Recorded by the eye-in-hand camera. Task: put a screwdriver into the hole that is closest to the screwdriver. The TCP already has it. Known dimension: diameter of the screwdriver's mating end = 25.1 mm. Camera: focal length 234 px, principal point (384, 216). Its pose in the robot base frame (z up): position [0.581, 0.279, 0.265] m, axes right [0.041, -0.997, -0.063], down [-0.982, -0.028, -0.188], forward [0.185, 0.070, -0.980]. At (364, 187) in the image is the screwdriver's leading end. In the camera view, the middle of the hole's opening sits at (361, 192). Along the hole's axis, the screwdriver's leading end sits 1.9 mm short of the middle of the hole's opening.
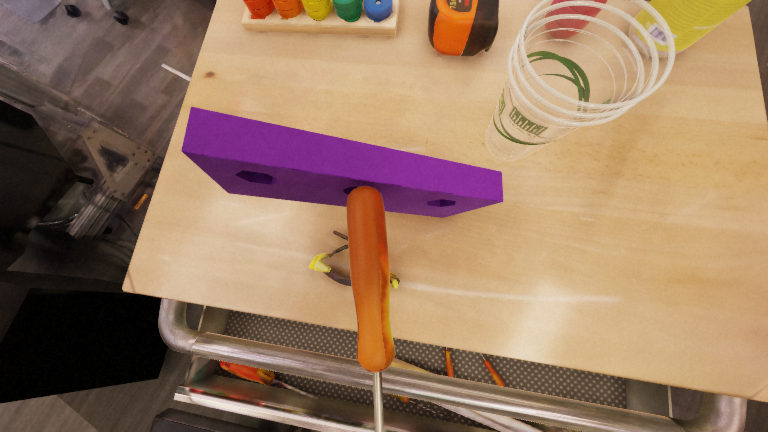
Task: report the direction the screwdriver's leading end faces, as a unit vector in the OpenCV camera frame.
[-0.07, -0.98, 0.21]
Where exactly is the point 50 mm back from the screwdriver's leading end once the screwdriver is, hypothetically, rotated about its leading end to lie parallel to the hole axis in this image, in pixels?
(359, 262)
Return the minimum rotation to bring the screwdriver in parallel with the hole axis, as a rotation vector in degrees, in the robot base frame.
[0, -1, -7]
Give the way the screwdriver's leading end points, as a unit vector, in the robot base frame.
[0.99, 0.11, -0.02]
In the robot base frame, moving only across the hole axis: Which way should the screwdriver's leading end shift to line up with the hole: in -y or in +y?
+y
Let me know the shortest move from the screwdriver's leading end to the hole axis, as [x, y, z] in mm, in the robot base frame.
[0.0, 4.8, -18.0]
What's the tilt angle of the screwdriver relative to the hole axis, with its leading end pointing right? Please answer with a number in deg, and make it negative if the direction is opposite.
-6
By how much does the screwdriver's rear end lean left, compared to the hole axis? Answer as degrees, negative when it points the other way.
-6
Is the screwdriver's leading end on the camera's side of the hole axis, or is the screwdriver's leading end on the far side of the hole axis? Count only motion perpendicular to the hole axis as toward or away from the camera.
Camera's side
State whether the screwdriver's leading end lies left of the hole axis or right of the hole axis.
Right
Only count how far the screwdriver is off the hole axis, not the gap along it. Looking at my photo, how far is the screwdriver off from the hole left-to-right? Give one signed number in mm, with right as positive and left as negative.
+1.7 mm
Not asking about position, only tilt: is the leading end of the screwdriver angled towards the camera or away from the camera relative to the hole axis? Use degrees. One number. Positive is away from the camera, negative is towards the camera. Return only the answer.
2
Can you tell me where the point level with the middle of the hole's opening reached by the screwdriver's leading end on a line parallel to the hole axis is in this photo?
(364, 184)
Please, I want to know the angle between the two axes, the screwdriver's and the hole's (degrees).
7 deg
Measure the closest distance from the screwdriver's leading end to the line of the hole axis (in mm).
18.6 mm
